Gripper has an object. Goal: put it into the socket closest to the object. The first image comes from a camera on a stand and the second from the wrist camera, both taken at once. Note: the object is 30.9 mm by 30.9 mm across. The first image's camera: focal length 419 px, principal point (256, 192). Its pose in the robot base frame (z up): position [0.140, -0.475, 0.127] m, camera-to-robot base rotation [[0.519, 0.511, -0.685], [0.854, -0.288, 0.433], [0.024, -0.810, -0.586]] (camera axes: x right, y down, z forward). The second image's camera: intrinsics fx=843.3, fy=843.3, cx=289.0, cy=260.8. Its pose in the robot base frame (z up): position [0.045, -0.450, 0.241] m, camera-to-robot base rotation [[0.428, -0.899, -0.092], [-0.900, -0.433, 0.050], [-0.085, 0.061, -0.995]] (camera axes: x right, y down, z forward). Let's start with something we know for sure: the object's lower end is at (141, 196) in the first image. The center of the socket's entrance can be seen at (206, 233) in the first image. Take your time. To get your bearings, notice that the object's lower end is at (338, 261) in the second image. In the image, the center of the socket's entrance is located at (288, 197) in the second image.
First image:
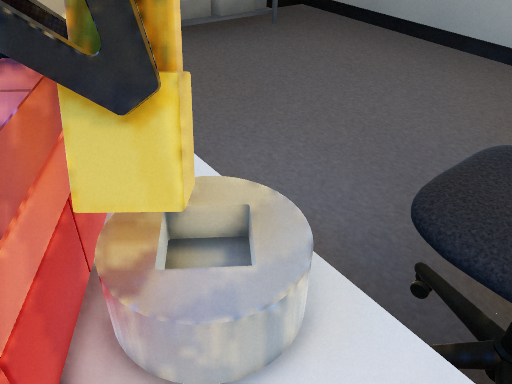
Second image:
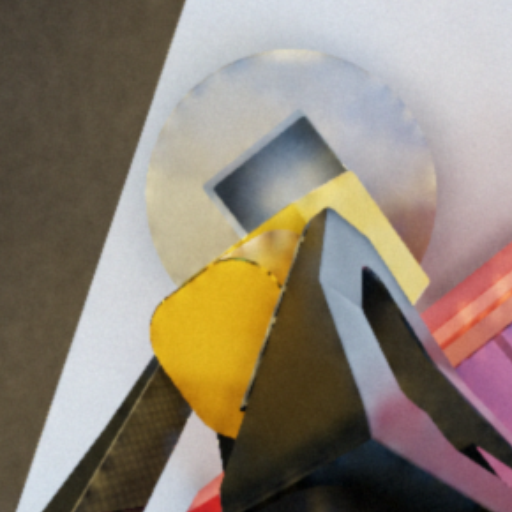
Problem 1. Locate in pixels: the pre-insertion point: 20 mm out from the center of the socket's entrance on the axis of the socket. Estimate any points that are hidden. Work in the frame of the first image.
(203, 186)
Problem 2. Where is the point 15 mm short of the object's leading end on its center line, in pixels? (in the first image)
(137, 149)
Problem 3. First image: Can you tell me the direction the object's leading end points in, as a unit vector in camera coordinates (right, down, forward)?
[0.00, 0.96, 0.28]
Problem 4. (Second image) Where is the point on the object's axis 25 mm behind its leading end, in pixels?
(301, 293)
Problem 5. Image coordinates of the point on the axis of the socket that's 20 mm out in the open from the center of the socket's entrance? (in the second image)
(281, 196)
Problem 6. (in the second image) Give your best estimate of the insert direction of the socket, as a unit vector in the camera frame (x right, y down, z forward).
[0.08, -0.06, 0.99]
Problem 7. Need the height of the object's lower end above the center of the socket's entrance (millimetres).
17.3
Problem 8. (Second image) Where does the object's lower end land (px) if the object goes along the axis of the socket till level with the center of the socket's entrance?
(340, 257)
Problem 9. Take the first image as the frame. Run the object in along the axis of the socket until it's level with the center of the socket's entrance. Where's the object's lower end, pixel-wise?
(148, 237)
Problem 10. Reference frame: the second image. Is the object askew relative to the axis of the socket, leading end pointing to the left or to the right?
Right
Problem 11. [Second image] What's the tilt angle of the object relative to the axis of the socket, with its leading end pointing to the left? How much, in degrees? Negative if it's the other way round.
-16
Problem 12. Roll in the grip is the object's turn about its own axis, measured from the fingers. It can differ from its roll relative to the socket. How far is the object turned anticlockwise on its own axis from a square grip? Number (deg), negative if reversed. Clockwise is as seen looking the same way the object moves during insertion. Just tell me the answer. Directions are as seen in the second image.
-1
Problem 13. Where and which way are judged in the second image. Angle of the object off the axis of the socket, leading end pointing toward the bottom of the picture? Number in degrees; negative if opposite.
-12
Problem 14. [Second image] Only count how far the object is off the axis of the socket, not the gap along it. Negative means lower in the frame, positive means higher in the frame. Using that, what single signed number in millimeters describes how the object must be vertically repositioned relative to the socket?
+14.9 mm
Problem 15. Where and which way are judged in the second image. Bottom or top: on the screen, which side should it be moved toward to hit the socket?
top
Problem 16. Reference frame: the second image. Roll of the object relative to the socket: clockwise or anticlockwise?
Clockwise
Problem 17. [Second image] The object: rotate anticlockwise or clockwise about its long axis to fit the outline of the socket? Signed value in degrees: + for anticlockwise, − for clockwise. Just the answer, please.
3
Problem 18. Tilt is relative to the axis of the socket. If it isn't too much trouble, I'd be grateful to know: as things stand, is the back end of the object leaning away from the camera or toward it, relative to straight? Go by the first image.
Away
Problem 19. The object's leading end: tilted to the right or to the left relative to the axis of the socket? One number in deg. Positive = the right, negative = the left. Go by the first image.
-3
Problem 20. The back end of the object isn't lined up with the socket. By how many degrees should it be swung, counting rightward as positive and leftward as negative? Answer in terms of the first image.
-3°
